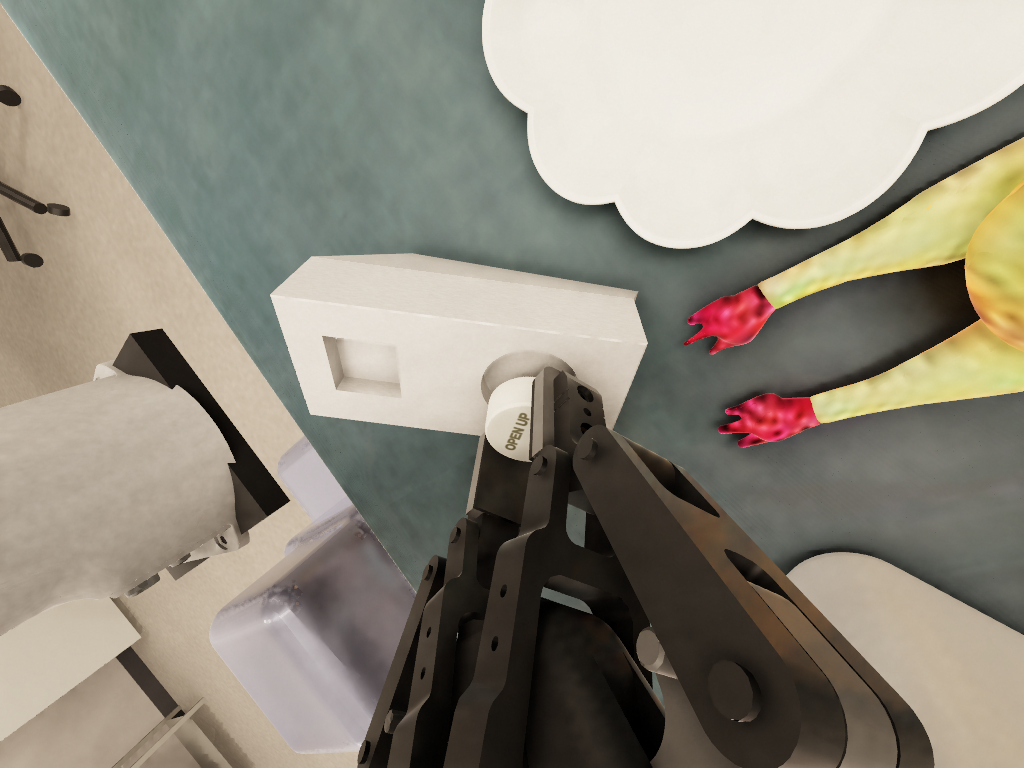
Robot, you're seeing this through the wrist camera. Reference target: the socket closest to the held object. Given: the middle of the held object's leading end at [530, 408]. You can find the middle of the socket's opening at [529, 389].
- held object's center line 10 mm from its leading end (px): [528, 427]
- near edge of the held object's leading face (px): [531, 376]
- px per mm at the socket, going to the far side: 2.0
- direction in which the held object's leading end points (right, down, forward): [0.09, -0.66, 0.75]
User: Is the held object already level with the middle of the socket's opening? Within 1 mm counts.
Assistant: no
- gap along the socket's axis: 0.34 cm
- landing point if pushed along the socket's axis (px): [530, 402]
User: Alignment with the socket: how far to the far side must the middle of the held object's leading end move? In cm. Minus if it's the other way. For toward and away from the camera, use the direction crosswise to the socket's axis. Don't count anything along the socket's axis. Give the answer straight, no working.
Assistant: -0.63
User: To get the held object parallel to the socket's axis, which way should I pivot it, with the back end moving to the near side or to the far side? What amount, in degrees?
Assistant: near side, 0.1 deg
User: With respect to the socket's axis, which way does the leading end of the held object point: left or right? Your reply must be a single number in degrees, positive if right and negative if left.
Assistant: 1.0
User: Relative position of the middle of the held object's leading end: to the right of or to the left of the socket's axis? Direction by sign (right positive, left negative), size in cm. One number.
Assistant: 0.05
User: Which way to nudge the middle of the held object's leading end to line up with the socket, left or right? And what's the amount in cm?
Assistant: left, 0.05 cm
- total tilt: 1.0 deg
